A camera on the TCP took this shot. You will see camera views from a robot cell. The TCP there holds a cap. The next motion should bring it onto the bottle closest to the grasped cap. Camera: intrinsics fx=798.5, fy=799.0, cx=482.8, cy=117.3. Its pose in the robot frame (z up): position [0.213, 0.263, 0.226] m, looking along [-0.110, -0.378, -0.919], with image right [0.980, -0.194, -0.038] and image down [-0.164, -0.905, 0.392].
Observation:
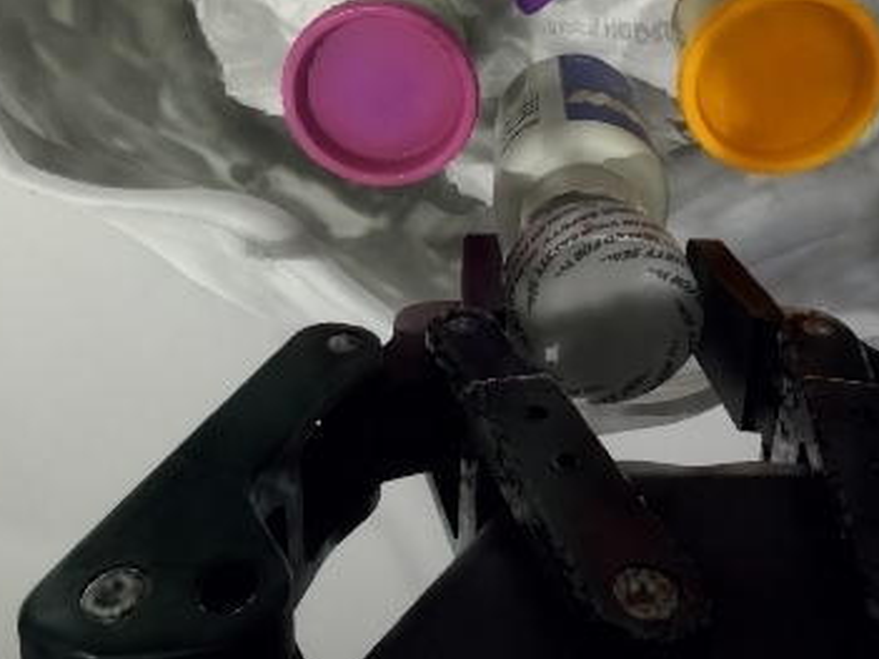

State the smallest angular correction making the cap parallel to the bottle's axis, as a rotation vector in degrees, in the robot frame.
[0, -4, 0]
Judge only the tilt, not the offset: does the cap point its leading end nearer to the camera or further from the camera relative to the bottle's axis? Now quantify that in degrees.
0°
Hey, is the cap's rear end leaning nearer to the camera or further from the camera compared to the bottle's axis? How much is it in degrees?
0°
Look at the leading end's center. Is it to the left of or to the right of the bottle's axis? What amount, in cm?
0.0 cm
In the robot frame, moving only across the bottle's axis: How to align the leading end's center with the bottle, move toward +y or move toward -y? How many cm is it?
0.5 cm -y
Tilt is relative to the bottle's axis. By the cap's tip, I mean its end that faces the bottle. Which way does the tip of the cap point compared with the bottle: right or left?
Left
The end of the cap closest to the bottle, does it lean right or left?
It leans left.
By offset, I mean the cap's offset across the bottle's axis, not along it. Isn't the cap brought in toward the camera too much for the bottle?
Yes
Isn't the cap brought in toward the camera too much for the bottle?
Yes
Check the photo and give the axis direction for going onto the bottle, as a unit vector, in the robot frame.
[0.00, 0.00, -1.00]
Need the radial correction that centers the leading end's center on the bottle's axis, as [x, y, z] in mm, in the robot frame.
[0.2, -4.9, 0.0]
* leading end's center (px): [589, 275]
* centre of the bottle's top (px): [587, 250]
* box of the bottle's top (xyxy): [517, 189, 656, 308]
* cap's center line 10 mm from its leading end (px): [597, 303]
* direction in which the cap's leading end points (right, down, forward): [-0.03, -0.37, 0.93]
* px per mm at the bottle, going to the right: 4.2
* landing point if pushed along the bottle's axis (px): [583, 233]
